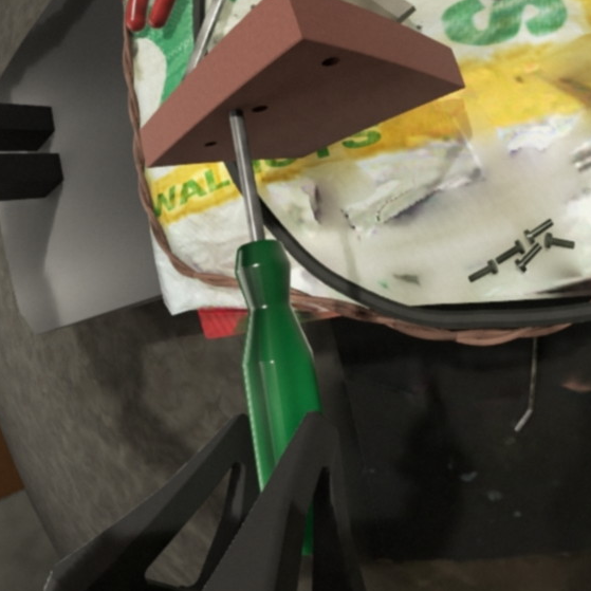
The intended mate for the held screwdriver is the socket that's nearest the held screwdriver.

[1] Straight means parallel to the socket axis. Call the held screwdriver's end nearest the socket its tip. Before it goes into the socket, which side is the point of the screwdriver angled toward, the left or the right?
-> It's angled toward the right.
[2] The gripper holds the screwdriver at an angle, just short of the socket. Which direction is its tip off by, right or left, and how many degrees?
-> Right, 2 degrees
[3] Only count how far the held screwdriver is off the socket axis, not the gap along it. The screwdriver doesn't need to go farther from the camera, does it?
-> Yes, it does.
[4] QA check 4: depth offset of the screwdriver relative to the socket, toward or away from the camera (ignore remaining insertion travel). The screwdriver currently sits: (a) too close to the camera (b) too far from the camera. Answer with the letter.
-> a
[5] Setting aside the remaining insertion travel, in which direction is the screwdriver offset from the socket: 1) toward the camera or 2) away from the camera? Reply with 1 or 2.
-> 1
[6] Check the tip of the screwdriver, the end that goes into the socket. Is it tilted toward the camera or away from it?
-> Away from it
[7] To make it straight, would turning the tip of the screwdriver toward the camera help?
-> Yes
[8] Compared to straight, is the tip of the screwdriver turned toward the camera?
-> No
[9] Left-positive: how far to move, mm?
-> -9 mm
